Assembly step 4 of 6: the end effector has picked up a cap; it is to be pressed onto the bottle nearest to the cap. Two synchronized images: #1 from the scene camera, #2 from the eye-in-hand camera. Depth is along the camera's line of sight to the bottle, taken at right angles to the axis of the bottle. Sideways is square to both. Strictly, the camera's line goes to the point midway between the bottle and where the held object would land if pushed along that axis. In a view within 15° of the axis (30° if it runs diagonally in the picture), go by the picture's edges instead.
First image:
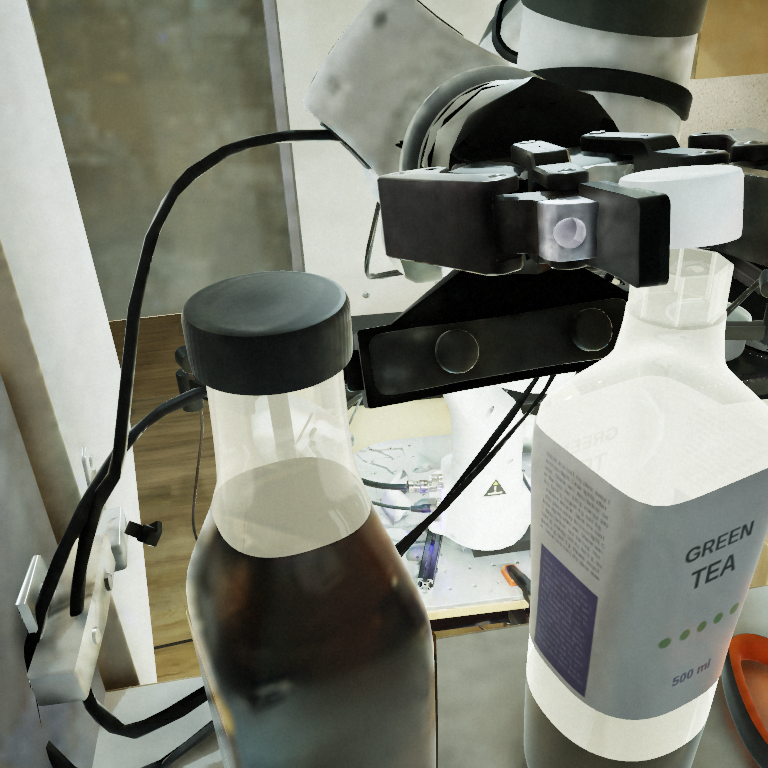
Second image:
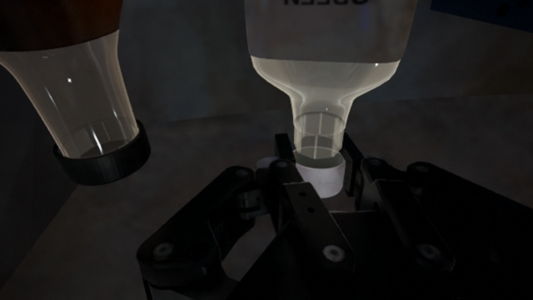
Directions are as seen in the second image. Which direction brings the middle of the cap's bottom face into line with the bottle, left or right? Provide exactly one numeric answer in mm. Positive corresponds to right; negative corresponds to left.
-0.3
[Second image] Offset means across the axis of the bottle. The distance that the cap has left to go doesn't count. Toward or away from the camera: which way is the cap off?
Toward the camera
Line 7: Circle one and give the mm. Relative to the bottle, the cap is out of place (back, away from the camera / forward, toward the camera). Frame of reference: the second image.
Forward, toward the camera, 2.8 mm
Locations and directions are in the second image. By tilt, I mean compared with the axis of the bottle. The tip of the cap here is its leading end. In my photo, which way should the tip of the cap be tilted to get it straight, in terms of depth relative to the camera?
Toward the camera
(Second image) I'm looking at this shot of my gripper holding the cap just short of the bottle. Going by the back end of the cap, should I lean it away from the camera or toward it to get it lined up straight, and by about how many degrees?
Away from the camera, 11°
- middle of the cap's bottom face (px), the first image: (678, 237)
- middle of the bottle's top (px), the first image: (682, 261)
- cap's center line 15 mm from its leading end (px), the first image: (679, 179)
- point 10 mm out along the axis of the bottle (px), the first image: (688, 224)
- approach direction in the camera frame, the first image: [0.05, 0.87, 0.49]
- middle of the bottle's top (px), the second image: (317, 145)
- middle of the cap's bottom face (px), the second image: (316, 157)
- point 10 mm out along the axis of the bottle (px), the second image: (316, 160)
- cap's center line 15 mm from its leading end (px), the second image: (315, 181)
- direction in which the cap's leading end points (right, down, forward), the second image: [0.00, -0.92, -0.40]
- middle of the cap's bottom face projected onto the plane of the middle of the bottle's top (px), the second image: (317, 148)
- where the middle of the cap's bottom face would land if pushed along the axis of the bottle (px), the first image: (676, 258)
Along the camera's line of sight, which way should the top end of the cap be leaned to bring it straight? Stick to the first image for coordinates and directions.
Toward the camera
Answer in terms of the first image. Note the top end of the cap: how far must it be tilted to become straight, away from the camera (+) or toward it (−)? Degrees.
-8°
